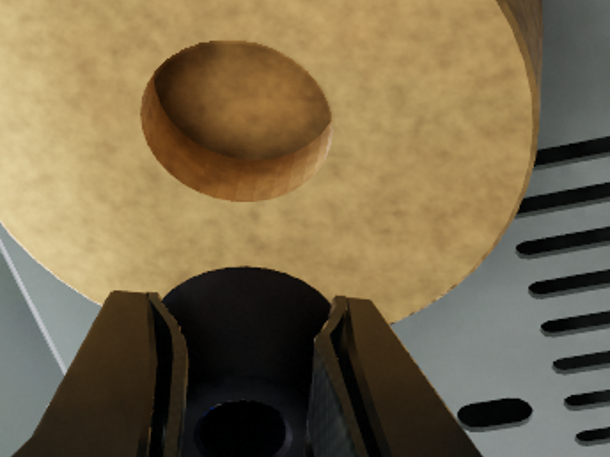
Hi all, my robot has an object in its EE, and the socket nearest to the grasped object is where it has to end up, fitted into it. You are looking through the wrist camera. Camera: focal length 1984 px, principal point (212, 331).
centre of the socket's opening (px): (236, 123)
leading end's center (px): (244, 341)
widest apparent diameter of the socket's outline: 194 px
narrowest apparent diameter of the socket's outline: 159 px
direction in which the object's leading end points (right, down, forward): [0.03, -0.65, 0.76]
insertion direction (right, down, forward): [0.15, -0.64, 0.76]
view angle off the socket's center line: 35 degrees
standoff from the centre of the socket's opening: 27.6 mm
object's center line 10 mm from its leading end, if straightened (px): (229, 414)
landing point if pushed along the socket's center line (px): (282, 168)

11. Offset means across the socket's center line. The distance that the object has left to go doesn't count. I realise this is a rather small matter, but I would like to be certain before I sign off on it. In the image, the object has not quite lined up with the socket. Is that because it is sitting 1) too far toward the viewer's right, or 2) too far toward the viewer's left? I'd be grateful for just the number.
1

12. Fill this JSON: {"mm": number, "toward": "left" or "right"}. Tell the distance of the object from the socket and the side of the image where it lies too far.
{"mm": 5.6, "toward": "right"}

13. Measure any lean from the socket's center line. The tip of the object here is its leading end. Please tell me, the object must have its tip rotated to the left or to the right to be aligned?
To the right.

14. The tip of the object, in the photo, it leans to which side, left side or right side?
left

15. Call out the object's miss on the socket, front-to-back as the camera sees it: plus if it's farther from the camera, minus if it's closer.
+4.1 mm

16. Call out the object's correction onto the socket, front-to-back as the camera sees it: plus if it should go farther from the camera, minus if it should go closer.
-4.1 mm
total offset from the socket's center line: 6.9 mm
